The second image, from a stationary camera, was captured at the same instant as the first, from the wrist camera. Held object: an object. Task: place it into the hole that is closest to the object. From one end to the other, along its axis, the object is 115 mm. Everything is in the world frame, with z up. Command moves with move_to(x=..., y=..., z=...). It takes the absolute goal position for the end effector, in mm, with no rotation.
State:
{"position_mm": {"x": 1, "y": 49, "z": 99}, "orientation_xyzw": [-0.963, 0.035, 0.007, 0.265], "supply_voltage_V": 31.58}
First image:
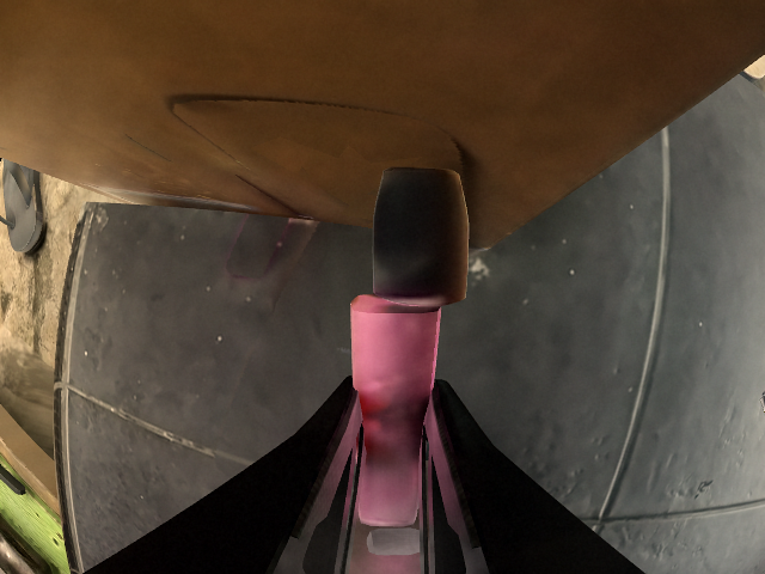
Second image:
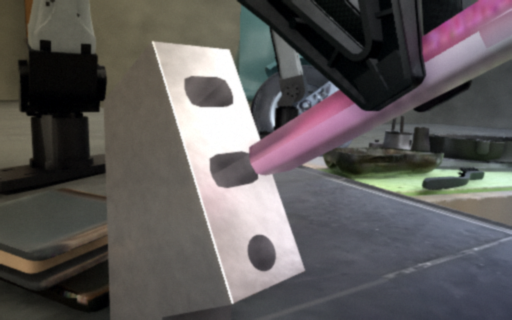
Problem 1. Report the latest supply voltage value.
31.58 V
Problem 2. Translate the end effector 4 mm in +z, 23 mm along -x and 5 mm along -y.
move_to(x=-22, y=44, z=103)
